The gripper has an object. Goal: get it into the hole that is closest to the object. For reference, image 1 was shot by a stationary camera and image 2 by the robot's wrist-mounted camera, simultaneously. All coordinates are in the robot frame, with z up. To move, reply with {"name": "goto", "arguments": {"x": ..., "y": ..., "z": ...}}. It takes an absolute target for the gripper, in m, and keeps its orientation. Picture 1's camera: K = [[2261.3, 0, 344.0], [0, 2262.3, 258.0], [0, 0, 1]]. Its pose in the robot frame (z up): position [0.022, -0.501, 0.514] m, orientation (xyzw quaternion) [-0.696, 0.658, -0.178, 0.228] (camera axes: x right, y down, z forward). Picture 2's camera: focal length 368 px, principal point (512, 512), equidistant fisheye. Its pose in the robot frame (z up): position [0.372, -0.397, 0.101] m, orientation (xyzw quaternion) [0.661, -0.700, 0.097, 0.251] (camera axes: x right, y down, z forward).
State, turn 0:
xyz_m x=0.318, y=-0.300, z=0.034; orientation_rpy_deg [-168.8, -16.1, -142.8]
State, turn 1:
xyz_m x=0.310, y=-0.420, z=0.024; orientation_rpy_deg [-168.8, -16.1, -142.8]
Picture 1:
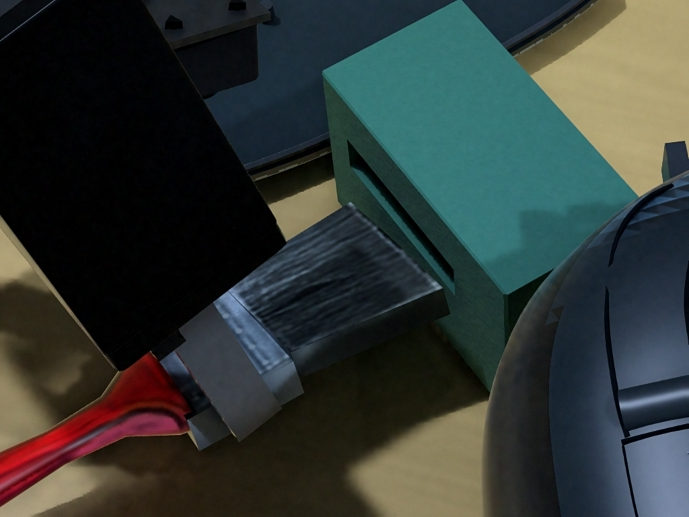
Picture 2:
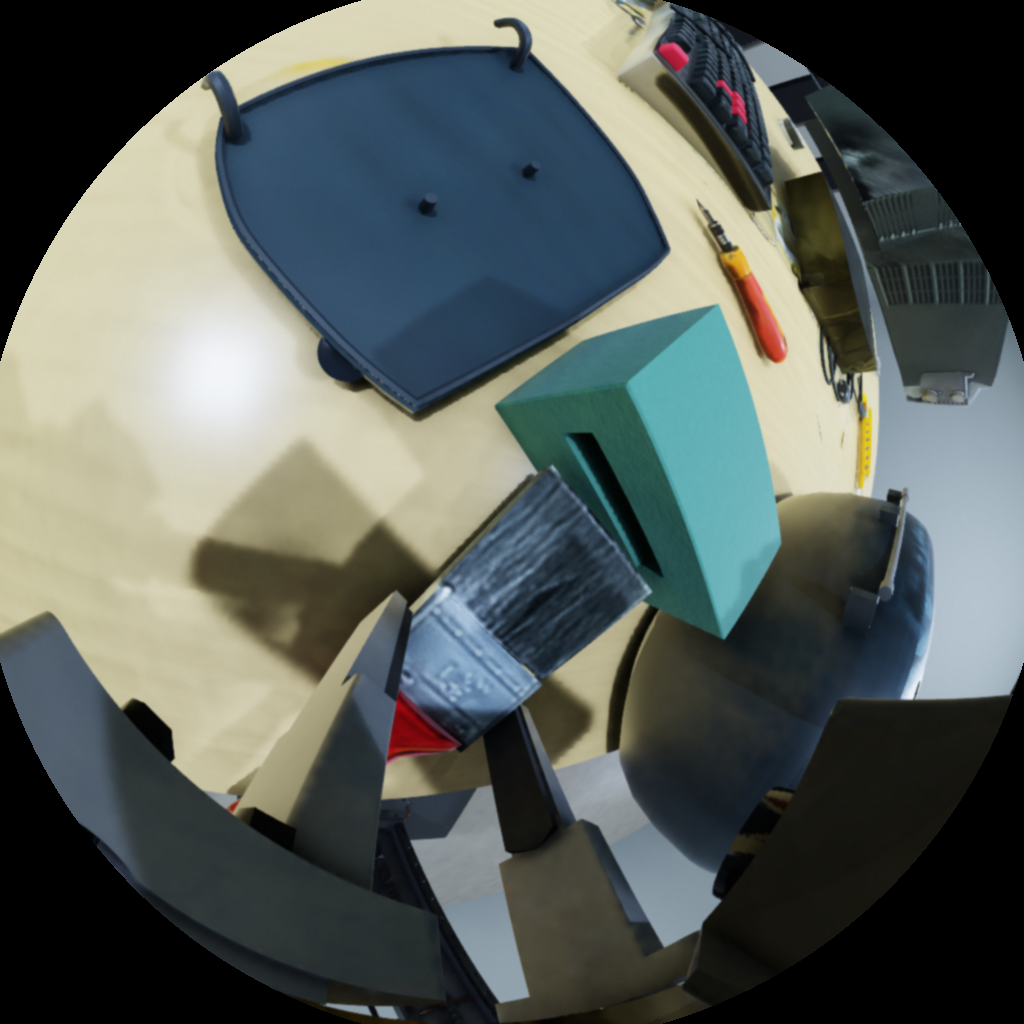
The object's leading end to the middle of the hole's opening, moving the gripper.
{"name": "goto", "arguments": {"x": 0.317, "y": -0.420, "z": 0.032}}
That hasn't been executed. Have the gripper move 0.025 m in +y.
{"name": "goto", "arguments": {"x": 0.310, "y": -0.395, "z": 0.024}}
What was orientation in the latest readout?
[-168.8, -16.1, -142.8]
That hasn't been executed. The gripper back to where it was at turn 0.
{"name": "goto", "arguments": {"x": 0.318, "y": -0.300, "z": 0.034}}
